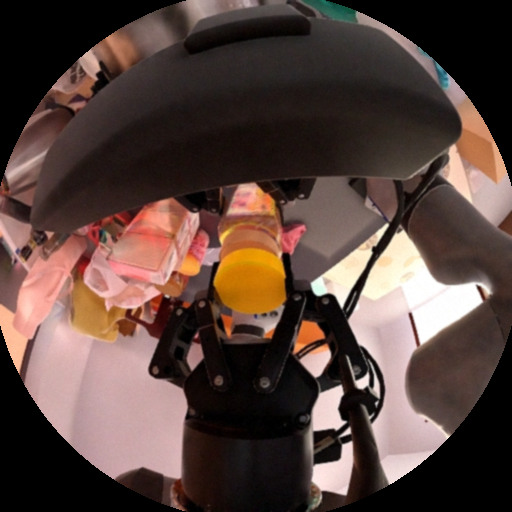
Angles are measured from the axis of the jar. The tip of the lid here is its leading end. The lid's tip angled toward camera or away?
away
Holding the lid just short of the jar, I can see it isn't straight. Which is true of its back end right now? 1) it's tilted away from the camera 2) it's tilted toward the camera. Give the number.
2
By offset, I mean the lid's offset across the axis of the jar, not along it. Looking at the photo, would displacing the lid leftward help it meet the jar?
Yes
